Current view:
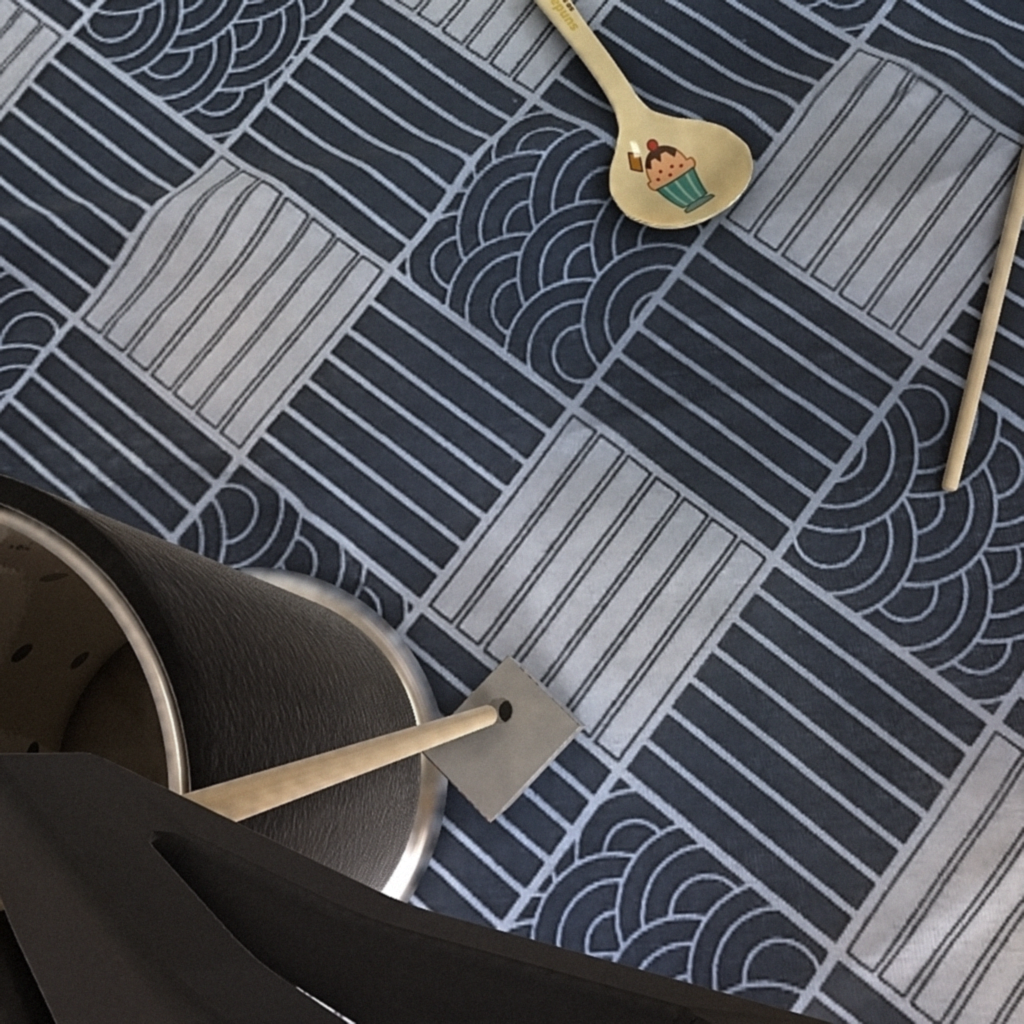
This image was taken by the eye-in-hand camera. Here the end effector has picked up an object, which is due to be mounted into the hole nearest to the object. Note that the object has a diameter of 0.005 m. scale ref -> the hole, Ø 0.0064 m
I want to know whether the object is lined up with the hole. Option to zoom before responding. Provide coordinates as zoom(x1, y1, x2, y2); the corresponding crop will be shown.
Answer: zoom(450, 680, 550, 780)
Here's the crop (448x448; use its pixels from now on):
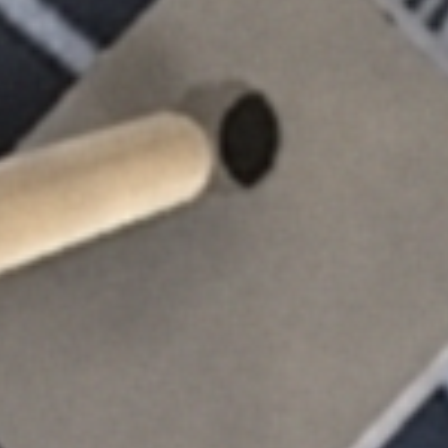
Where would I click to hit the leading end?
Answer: [170, 158]
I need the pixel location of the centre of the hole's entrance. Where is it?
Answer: [222, 136]
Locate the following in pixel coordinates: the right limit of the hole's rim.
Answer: [280, 136]
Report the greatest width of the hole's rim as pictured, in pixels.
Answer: 117 px
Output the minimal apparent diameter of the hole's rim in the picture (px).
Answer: 113 px
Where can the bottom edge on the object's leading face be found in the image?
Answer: [170, 204]
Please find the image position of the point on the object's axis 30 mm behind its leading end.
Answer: [35, 203]
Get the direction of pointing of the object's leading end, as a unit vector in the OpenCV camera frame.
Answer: [0.19, 0.12, 0.97]
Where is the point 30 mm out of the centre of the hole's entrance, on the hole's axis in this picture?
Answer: [157, 130]
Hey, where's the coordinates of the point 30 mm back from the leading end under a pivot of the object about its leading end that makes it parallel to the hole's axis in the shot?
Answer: [97, 154]
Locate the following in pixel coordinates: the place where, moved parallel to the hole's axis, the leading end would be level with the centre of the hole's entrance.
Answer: [177, 158]
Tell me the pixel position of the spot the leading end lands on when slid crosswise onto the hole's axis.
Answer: [216, 135]
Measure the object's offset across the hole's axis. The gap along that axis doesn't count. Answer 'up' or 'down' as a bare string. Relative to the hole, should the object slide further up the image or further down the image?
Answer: up
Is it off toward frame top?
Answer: No
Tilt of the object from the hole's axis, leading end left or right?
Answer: Right
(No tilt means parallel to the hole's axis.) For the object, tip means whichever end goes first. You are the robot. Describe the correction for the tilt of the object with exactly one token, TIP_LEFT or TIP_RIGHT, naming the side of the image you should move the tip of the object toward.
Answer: TIP_LEFT
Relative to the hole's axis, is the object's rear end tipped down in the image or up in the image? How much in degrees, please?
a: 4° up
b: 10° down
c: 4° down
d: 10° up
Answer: c
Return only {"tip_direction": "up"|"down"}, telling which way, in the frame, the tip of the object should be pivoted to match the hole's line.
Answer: {"tip_direction": "down"}
